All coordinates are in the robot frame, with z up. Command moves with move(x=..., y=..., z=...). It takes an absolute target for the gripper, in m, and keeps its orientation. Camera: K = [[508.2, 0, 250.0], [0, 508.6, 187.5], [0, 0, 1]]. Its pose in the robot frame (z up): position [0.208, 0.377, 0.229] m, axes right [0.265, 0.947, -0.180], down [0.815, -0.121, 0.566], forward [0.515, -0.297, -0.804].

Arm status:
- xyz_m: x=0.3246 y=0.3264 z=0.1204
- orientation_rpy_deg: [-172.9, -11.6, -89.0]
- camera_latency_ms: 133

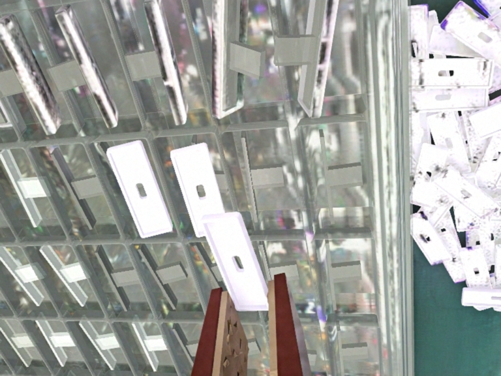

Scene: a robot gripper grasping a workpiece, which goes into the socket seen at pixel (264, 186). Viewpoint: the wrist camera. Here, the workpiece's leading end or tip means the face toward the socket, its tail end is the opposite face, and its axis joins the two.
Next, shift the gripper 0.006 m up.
move(x=0.3246, y=0.3264, z=0.1264)
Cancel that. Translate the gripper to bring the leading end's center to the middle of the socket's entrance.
move(x=0.3144, y=0.3331, z=0.0972)
